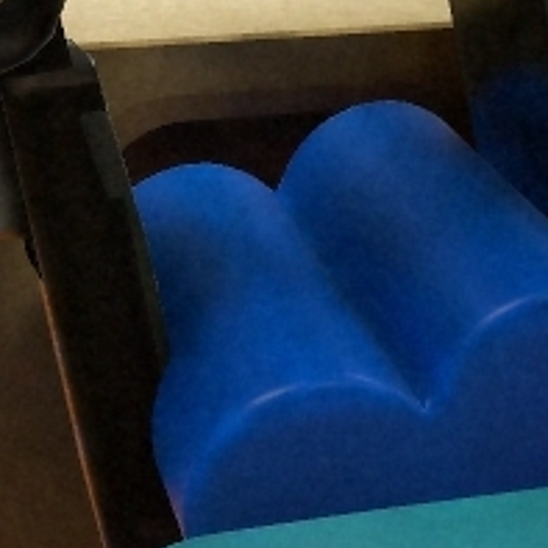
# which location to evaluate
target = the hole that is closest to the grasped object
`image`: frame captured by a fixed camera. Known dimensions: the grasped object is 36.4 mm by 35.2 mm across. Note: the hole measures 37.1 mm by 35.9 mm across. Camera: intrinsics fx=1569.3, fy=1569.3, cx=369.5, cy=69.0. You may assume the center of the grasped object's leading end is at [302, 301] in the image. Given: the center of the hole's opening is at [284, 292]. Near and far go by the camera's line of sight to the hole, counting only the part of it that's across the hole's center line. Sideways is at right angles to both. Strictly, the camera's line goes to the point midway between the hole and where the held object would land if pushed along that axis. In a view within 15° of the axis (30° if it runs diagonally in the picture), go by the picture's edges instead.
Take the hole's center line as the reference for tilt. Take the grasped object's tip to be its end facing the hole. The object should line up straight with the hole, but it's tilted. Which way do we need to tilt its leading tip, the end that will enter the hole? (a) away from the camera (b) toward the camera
a
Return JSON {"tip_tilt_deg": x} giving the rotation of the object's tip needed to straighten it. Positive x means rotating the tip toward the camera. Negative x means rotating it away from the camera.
{"tip_tilt_deg": -9.6}
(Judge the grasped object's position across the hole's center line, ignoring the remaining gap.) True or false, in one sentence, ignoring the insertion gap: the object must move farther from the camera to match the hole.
True, it must move farther from the camera.
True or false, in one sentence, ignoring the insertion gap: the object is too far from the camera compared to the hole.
False, it is not too far from the camera.
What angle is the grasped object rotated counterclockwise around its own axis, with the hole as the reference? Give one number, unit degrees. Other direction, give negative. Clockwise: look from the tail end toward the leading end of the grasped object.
13.8
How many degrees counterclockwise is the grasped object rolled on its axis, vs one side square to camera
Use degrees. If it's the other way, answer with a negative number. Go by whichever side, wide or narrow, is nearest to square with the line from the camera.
-15.1
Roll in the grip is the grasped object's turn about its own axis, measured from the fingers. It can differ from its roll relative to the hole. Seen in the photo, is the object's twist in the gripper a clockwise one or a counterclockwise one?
It's a counterclockwise twist.
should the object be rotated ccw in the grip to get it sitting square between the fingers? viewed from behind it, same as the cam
no
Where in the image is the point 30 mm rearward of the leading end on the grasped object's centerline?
[412, 474]
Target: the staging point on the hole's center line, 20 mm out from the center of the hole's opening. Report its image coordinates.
[327, 364]
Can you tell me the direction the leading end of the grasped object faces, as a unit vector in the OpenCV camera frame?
[-0.32, -0.31, 0.90]
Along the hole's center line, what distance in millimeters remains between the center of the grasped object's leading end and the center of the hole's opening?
8 mm
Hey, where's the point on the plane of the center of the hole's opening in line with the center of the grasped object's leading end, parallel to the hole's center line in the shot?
[286, 275]
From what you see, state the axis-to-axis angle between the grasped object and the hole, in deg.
9.6°
